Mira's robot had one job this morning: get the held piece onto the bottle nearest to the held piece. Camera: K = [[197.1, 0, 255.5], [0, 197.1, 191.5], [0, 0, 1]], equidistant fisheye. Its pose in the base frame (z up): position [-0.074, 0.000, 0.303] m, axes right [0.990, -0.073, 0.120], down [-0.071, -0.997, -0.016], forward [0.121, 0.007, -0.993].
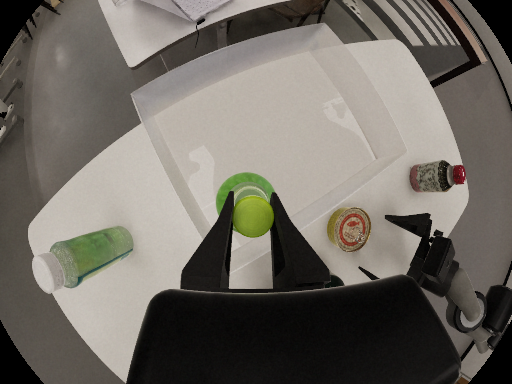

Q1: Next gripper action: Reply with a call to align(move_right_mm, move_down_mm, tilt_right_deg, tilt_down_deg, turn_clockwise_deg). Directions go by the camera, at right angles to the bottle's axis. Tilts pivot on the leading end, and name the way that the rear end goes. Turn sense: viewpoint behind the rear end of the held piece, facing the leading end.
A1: align(-0.4, -7.3, 3, -1, 0)
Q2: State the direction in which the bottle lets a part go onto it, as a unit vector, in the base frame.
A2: [0.00, 0.00, -1.00]
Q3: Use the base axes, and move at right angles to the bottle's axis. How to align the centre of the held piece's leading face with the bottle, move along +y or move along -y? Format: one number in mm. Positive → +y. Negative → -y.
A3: 7.3
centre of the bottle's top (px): (251, 205)
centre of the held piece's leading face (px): (252, 215)
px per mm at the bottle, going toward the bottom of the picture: 1.3
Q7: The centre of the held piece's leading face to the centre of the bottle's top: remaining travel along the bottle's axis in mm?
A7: Unclear when looking along the axis: about 0 to 15 mm. A side view would settle it.
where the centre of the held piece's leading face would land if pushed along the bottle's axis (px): (251, 214)
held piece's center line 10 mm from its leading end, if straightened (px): (253, 216)
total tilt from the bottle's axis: 4 degrees
